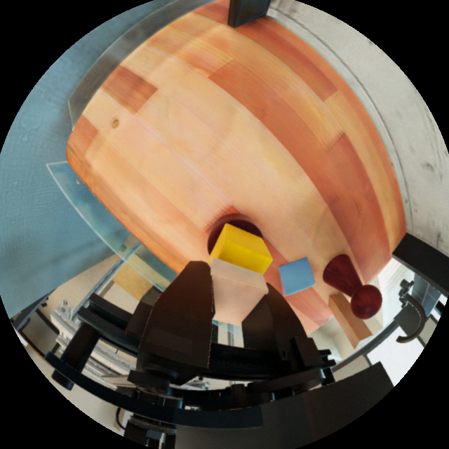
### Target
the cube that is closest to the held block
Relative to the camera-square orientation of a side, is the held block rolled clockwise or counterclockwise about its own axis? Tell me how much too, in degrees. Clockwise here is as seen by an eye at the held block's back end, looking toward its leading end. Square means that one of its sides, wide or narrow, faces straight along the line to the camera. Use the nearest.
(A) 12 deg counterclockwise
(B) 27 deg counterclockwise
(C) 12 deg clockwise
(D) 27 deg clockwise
D
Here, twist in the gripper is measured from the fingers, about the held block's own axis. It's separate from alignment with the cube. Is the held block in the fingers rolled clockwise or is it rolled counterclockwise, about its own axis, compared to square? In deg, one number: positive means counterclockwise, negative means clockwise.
1
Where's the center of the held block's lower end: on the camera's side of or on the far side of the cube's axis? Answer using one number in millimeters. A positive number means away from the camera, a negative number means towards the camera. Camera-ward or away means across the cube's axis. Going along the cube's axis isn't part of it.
5.4
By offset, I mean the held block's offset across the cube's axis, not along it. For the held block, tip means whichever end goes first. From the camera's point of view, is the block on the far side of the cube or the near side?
The far side
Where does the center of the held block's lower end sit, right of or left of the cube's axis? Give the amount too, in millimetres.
7.1 mm left
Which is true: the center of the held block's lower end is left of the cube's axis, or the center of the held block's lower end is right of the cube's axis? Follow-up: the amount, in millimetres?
7.1 mm left
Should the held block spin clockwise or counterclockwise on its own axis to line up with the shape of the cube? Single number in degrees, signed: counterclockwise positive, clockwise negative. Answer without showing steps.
-1
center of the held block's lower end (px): (227, 285)
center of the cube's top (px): (239, 271)
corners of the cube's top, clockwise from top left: (226, 240), (274, 259), (249, 295), (205, 281)
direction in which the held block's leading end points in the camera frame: [-0.02, -0.31, 0.95]
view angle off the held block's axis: 40 deg
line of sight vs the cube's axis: 36 deg
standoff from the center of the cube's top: 5.1 mm
